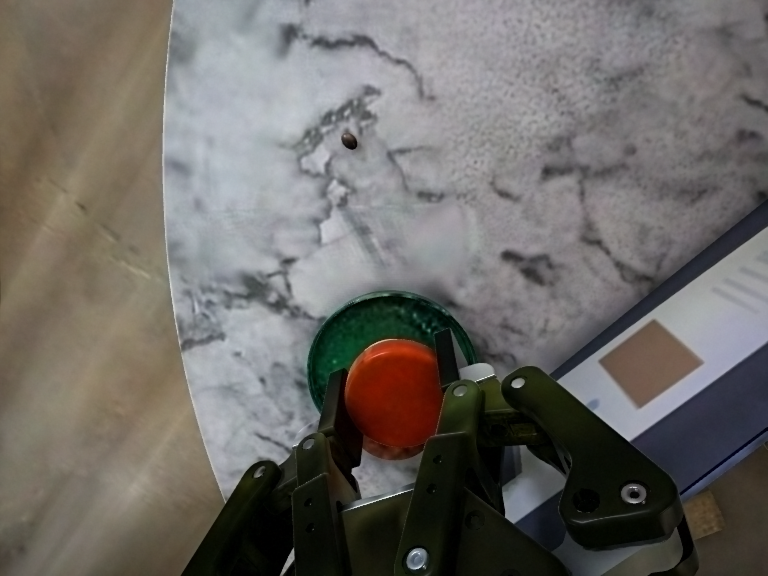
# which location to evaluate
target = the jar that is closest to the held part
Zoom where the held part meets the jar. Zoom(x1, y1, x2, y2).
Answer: zoom(220, 170, 530, 480)
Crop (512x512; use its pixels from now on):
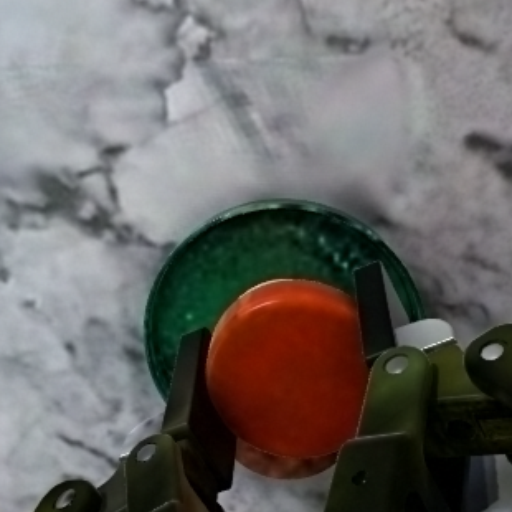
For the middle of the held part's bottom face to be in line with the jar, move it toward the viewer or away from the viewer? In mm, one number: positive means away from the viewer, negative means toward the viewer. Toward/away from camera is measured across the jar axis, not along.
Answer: +21
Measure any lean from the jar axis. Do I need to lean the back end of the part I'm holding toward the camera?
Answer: Yes.
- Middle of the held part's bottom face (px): (297, 360)
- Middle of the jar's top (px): (286, 412)
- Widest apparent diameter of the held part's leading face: 176 px
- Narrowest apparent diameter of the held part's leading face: 155 px
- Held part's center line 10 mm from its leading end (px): (295, 382)
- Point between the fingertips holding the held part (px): (295, 323)
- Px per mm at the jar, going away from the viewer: 3.4
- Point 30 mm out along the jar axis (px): (282, 476)
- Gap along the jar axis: 13 mm
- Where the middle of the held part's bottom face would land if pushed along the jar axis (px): (298, 338)
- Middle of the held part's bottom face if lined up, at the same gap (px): (284, 438)
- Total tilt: 6.6 degrees
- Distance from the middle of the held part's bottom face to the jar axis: 21 mm
